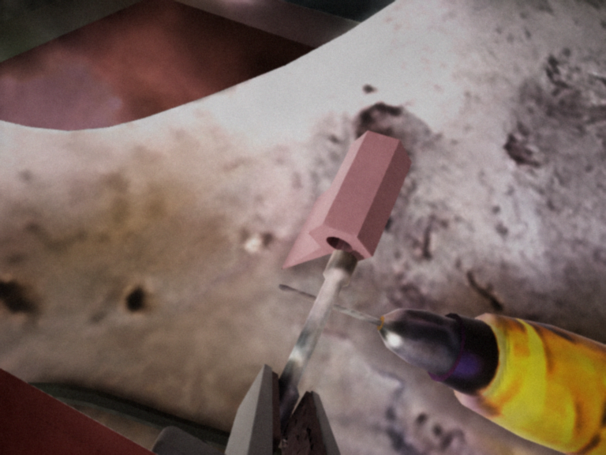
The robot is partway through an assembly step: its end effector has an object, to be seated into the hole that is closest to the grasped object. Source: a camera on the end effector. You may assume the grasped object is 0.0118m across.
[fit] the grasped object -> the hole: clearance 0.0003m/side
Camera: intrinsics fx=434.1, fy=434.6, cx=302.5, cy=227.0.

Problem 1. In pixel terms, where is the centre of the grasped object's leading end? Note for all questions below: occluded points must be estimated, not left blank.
[345, 257]
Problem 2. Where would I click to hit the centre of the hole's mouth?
[339, 244]
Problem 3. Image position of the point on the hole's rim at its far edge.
[337, 249]
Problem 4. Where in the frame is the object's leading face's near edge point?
[347, 252]
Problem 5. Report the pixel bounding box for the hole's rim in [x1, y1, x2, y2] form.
[326, 236, 352, 252]
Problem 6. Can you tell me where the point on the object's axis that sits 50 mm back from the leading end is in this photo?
[297, 362]
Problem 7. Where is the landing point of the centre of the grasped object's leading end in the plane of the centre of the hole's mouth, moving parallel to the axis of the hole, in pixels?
[348, 251]
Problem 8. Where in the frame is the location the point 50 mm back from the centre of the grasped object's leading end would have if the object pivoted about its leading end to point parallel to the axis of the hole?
[298, 363]
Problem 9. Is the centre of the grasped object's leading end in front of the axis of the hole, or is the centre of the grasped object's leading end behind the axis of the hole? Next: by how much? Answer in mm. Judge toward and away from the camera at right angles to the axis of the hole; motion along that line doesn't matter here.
behind, 3.1 mm
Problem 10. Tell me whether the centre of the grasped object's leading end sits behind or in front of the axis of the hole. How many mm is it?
behind, 3.1 mm
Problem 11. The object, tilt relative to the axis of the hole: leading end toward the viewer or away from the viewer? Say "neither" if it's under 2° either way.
neither
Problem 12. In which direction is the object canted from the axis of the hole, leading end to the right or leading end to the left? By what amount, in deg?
0°
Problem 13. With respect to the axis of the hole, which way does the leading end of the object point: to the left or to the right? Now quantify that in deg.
0°
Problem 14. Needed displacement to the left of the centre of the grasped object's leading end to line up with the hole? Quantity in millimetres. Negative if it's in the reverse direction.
4.7
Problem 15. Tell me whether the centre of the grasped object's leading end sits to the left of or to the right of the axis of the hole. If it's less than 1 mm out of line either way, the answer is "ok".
right
